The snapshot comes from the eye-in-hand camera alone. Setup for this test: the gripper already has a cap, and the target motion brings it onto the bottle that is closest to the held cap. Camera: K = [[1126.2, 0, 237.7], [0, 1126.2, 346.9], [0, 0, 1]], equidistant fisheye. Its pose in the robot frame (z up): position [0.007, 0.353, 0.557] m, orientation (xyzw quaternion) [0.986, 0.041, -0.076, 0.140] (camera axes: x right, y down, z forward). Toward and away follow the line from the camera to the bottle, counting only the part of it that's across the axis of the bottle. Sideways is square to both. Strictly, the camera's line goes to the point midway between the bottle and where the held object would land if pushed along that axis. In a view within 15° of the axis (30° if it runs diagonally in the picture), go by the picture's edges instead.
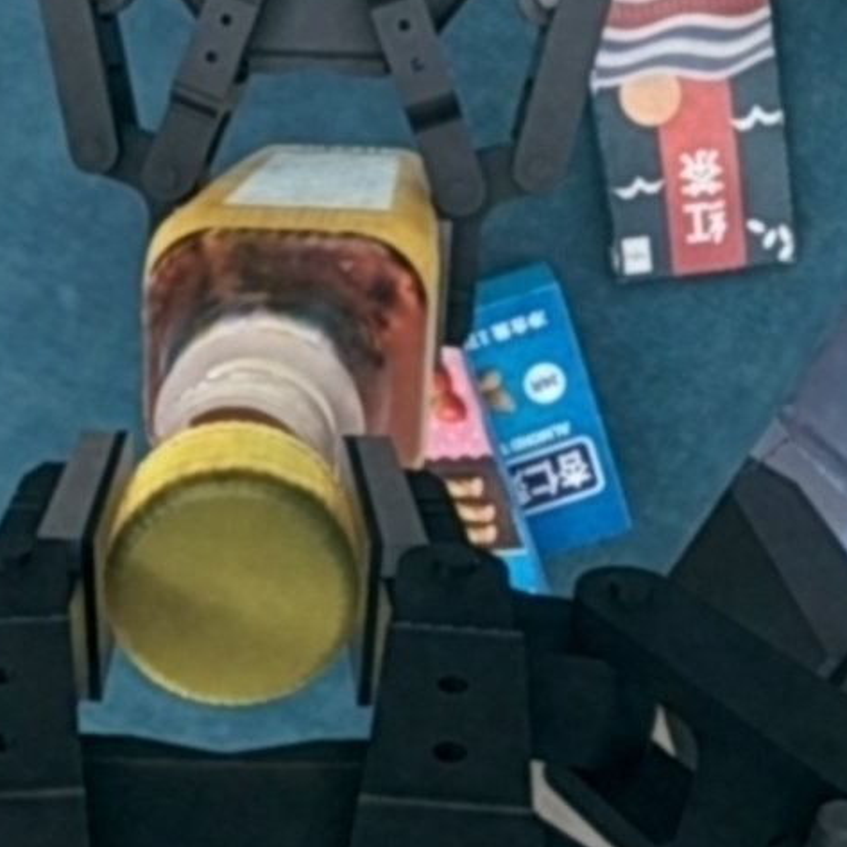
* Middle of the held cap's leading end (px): (234, 529)
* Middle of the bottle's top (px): (238, 477)
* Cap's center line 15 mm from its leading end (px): (232, 577)
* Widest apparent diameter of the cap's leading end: 231 px
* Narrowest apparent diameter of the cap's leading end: 211 px
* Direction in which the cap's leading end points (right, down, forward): [0.01, -0.23, 0.97]
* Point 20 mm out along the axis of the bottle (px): (212, 536)
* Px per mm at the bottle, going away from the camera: 6.3
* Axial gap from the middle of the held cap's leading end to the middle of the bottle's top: 1.28 cm
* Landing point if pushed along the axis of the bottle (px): (248, 492)
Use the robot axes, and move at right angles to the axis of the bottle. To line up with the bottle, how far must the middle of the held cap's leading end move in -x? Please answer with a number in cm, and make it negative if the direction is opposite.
0.17
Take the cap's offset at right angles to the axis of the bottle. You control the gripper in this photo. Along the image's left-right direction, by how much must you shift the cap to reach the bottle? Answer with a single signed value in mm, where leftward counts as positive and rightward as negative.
+2.2 mm
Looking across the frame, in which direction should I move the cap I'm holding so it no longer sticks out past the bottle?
To the left.
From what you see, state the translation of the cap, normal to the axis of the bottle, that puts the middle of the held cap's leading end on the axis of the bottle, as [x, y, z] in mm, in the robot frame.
[-1.7, 2.2, 0.0]
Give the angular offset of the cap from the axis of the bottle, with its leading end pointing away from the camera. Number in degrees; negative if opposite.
5
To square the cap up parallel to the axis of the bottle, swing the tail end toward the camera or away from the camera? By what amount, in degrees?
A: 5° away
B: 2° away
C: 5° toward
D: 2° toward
A
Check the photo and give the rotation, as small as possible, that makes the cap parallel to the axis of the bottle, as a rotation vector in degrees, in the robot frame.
[3, -9, 0]
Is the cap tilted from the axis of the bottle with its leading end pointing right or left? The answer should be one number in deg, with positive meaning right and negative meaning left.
-7
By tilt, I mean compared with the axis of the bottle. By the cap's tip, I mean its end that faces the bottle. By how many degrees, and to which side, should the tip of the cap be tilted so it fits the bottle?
7° to the right
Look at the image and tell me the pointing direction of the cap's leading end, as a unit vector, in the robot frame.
[-0.15, -0.05, -0.99]
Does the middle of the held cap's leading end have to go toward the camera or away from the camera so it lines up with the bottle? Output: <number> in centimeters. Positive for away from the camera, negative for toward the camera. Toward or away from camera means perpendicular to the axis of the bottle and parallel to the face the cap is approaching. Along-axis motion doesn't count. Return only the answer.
-0.16
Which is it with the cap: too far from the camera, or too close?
Too far from the camera, 1.6 mm.
